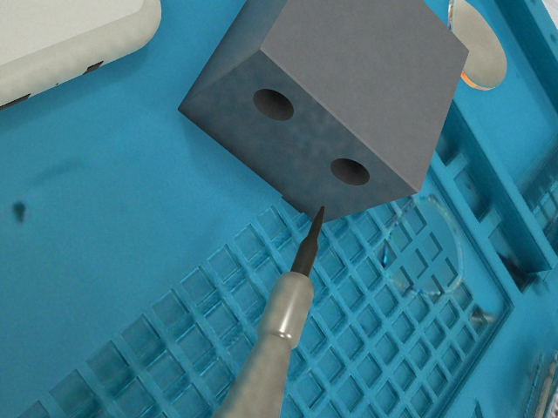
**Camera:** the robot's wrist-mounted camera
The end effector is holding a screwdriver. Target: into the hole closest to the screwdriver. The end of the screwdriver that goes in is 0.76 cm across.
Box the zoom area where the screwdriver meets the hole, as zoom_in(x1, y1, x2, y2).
zoom_in(200, 150, 400, 350)
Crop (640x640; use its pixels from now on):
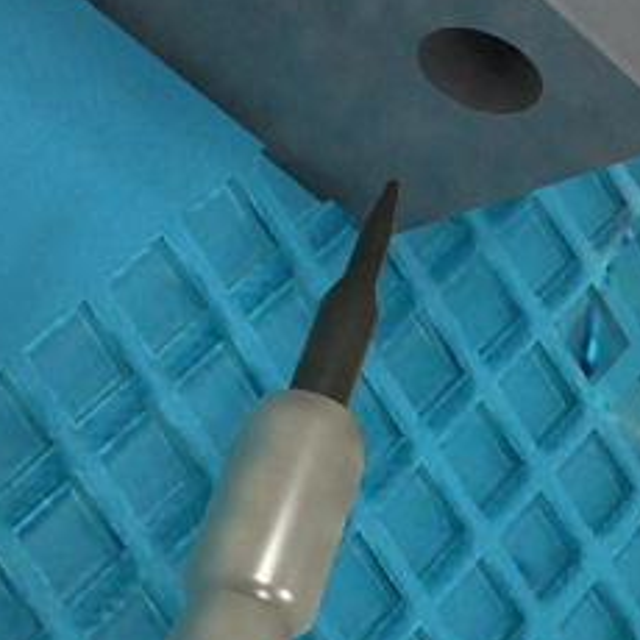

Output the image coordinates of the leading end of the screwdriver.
(393, 183)

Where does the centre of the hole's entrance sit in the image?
(479, 71)

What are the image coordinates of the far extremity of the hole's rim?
(463, 105)

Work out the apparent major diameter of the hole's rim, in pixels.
133 px

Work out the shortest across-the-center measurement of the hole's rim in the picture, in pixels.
76 px

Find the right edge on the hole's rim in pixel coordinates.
(540, 97)

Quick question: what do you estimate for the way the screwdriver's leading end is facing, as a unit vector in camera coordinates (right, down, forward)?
[0.31, -0.76, 0.57]

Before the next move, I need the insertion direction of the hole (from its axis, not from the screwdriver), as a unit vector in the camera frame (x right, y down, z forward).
[0.38, -0.78, 0.49]

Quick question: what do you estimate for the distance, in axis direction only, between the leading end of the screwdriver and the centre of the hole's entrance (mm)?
9 mm

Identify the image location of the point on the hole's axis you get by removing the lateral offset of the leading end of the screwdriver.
(432, 180)

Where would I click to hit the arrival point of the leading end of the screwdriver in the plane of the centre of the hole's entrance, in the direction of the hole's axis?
(441, 75)

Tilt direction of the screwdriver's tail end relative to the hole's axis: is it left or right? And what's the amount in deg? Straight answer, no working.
Right, 3 deg

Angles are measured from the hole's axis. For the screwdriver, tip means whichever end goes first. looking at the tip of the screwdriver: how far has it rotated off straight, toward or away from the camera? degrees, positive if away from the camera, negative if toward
+5°

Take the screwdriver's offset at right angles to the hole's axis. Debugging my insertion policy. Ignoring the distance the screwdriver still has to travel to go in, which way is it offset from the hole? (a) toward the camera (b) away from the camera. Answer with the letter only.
b

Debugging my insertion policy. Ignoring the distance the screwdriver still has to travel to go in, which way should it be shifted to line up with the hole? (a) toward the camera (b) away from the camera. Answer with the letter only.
a
